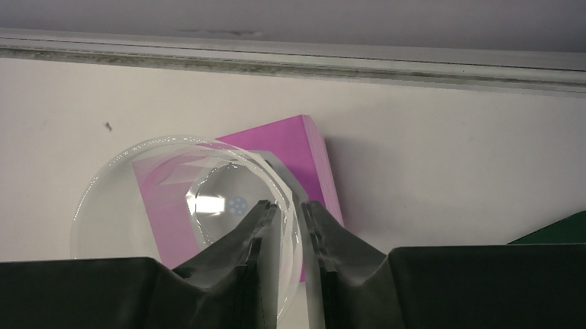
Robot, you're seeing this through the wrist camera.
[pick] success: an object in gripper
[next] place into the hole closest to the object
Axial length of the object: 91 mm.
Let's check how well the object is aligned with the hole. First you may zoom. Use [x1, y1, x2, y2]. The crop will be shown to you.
[100, 69, 360, 329]
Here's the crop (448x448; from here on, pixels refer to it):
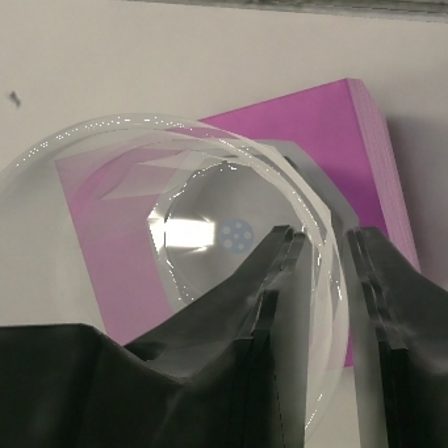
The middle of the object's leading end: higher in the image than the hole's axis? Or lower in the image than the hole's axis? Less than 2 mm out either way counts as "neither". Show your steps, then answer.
Leading end at (237, 235), hole at (250, 244)
Gap along the axis ≈ 29.8 mm
Pushed straight in, it lands at (261, 218)
Its miss has a component of 26.6 px up in the image
Scale that way ≈ 2.5 px/mm
Offset = 26.6 / 2.5 = 10.6 mm
Final answer: higher
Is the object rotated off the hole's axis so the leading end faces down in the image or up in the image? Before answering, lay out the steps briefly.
Leading end at (237, 235)
50 mm back along its center line: (197, 270)
If it were straight, that would be at (179, 277)
The difference has a component of 7.0 px up in the image
At about 3.63 px/mm, that's 7.0 / 3.63 = 1.9 mm
Its back end leans asin(1.9 / 50) = 2° that way, so its leading end points down in the image
Final answer: down
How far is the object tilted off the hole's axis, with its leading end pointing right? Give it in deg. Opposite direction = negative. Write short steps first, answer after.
Leading end at (237, 235)
50 mm back along its center line: (197, 270)
If it were straight, that would be at (179, 277)
The difference has a component of 17.6 px right
At about 3.54 px/mm, that's 17.6 / 3.54 = 5.0 mm
Its back end leans asin(5.0 / 50) = 6° that way, so its leading end points left
Final answer: -6
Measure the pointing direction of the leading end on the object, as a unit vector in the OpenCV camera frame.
[0.07, -0.08, 0.99]
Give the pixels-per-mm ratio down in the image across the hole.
2.5
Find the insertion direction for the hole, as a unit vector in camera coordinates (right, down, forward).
[0.17, -0.12, 0.98]
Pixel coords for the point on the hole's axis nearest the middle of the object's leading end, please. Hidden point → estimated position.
(226, 264)
